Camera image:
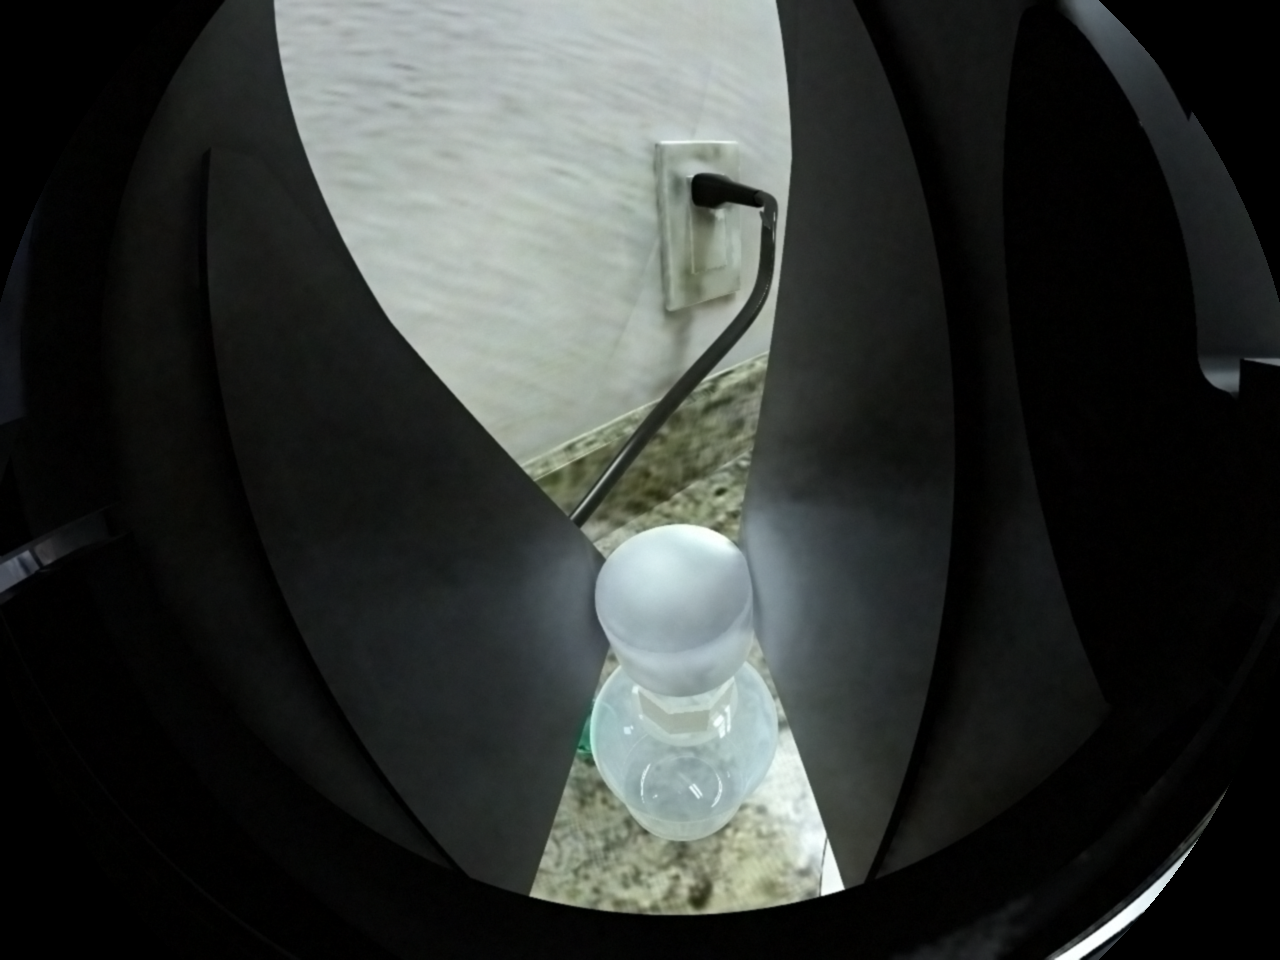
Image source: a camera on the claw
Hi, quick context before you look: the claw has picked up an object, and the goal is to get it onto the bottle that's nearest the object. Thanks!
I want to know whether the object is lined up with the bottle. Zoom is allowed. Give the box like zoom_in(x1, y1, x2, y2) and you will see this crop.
zoom_in(560, 520, 800, 760)
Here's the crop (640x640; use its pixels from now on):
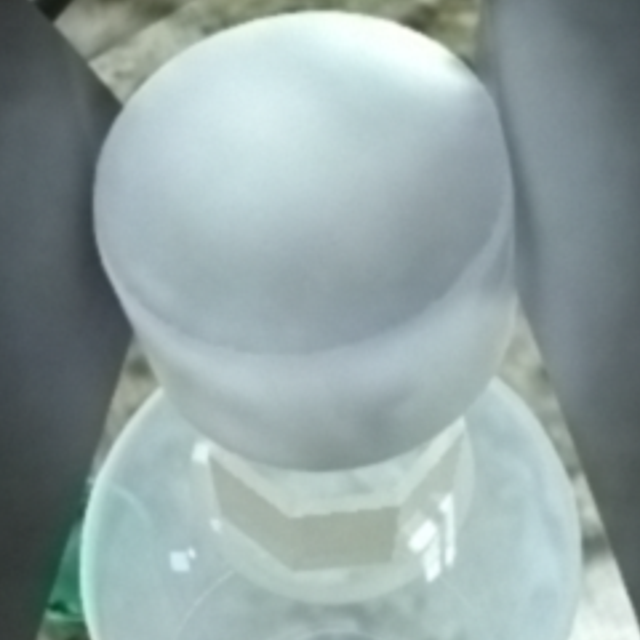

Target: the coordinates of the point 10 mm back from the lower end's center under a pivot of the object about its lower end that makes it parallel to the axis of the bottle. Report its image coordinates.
(327,231)

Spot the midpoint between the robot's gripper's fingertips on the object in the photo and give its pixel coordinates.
(294,146)

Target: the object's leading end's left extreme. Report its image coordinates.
(145,311)

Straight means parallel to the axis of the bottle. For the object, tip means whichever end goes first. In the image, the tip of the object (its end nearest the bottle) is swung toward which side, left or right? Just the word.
right

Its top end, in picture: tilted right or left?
left

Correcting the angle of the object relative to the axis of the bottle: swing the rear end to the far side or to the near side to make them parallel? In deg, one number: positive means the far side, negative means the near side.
1

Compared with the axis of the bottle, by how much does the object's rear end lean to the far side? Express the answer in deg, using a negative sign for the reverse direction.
-1

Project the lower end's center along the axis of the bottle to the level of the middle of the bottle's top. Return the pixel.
(329,380)

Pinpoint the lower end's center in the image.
(328,301)

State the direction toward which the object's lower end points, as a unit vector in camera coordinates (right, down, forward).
[0.19, 0.74, 0.65]

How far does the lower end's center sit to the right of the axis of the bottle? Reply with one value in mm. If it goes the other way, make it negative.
-0.2

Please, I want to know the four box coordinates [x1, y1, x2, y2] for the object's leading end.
[146, 151, 515, 473]

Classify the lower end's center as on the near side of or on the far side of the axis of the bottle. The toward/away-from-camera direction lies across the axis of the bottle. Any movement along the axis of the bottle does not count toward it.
far side

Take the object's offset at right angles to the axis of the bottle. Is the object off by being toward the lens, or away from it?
Away from the lens, 1.5 mm.

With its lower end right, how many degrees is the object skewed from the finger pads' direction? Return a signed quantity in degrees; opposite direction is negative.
0
